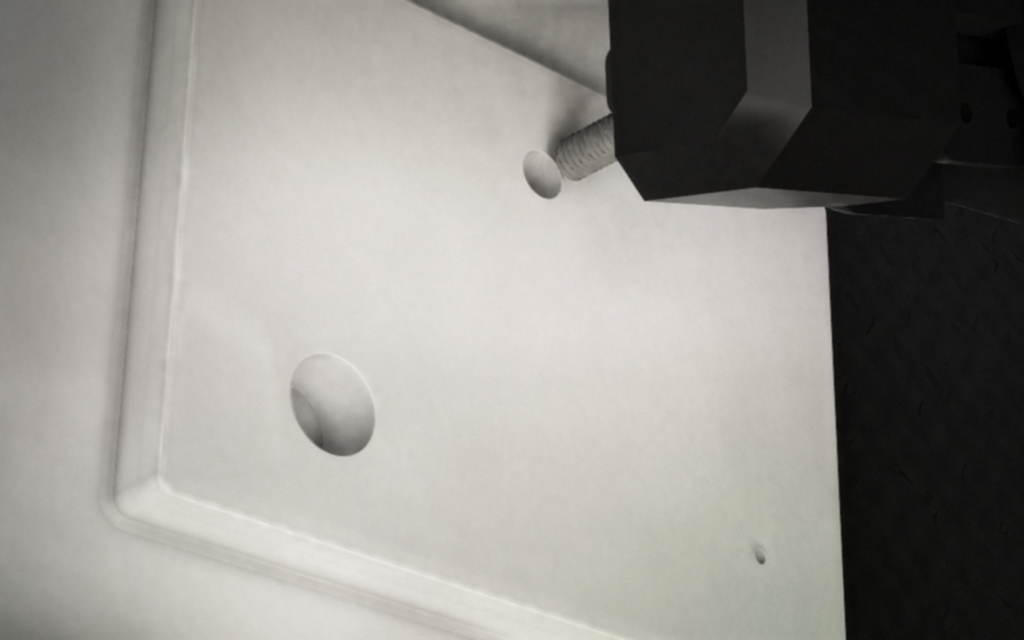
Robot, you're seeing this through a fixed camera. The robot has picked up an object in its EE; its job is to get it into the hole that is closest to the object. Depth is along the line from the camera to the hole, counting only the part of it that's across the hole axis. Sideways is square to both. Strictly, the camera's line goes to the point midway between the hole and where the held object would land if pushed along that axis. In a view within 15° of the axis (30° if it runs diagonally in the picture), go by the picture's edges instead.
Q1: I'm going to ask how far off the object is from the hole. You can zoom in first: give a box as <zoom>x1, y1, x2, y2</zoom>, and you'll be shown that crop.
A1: <zoom>490, 50, 650, 210</zoom>
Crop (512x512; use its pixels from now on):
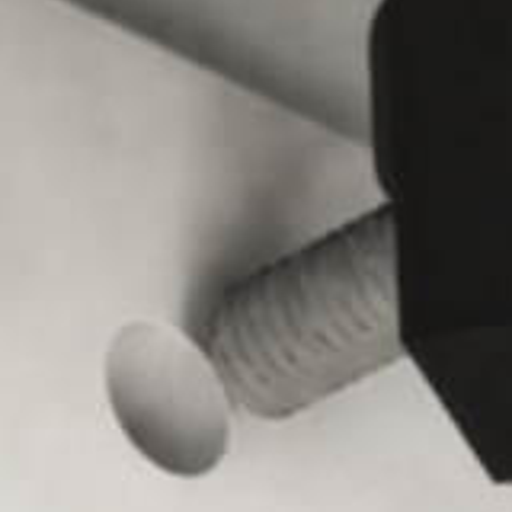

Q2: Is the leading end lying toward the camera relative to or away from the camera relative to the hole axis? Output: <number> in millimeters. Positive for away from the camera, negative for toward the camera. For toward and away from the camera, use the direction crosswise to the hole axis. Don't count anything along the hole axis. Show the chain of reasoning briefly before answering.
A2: Leading end at (254, 353), hole at (169, 397)
Gap along the axis ≈ 2.4 mm
Pushed straight in, it lands at (225, 369)
Its miss has a component of 62.3 px away from the camera
Scale that way ≈ 11.64 px/mm
Offset = 62.3 / 11.64 = 5.4 mm
Final answer: 5.4

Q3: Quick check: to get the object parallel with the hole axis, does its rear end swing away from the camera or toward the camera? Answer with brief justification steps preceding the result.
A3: Leading end at (254, 353)
10 mm back along its center line: (384, 285)
If it were straight, that would be at (378, 285)
The difference has a component of 5.9 px away from the camera
At about 11.47 px/mm, that's 5.9 / 11.47 = 0.5 mm
Its rear end leans asin(0.5 / 10) = 3° that way, so its leading end points toward the camera
Final answer: toward
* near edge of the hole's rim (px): (122, 422)
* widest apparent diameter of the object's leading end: 143 px
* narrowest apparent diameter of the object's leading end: 85 px
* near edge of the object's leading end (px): (216, 374)
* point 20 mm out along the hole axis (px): (418, 260)
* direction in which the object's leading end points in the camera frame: [-0.70, 0.33, 0.64]
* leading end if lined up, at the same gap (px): (198, 381)
